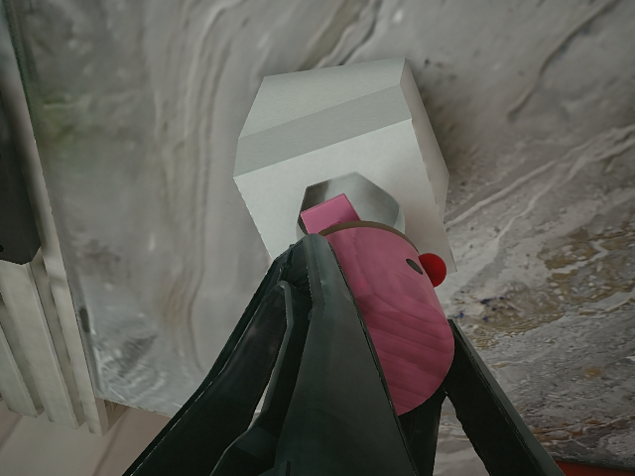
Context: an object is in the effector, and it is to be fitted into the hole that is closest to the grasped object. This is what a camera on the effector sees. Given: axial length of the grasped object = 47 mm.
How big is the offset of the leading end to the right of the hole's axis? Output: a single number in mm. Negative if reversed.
-1.9

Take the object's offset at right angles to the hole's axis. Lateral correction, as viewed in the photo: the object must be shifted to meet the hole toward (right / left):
Right

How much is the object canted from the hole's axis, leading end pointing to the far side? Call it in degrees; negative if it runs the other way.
1

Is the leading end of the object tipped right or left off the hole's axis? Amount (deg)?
Left, 4°

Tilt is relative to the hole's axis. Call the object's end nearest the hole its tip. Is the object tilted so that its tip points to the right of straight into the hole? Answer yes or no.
no

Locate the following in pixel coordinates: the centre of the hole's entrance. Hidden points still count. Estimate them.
[350, 230]

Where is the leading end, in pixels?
[345, 244]

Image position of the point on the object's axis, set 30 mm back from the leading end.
[363, 315]

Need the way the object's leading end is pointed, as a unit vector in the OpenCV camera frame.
[-0.10, -0.52, 0.85]

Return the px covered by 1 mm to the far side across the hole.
3.2

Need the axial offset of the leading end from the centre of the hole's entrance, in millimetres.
7.0 mm

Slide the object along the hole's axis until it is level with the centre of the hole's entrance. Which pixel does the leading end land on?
[343, 230]

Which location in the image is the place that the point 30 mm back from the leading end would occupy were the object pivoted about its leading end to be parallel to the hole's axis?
[354, 318]
